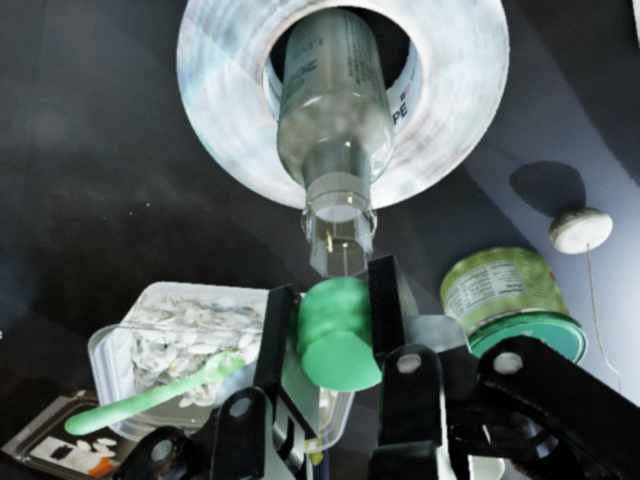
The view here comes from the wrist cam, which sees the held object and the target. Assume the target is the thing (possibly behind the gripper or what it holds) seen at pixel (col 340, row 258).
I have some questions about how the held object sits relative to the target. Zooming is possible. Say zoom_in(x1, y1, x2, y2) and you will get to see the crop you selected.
zoom_in(240, 200, 450, 410)
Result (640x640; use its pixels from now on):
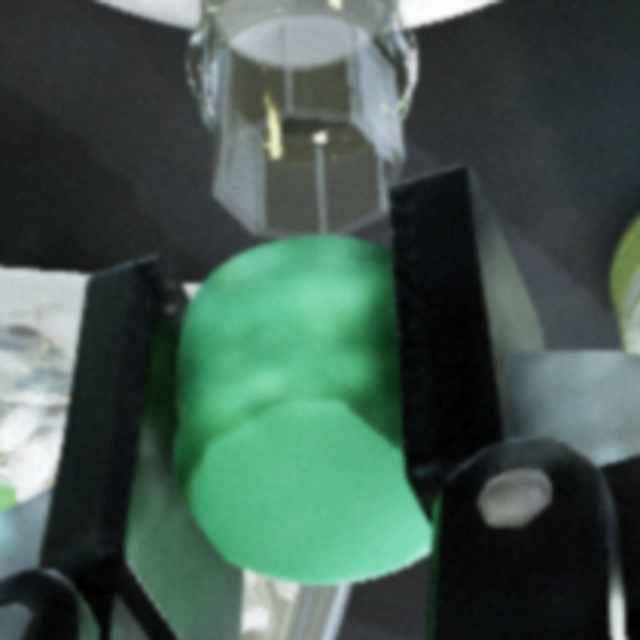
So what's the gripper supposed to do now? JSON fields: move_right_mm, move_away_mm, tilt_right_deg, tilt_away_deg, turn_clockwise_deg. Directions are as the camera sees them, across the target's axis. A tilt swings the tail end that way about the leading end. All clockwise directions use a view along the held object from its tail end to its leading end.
{"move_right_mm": -0.2, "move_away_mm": 3.6, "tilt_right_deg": 0, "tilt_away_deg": 6, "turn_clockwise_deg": 0}
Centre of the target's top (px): [307, 178]
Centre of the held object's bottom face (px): [317, 337]
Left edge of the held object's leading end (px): [180, 343]
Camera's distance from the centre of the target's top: 17.4 cm
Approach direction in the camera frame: [0.00, -0.67, 0.74]
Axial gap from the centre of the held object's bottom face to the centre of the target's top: 24.9 mm
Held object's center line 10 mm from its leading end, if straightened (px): [321, 425]
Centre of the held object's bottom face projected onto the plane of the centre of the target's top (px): [308, 152]
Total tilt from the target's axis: 6°
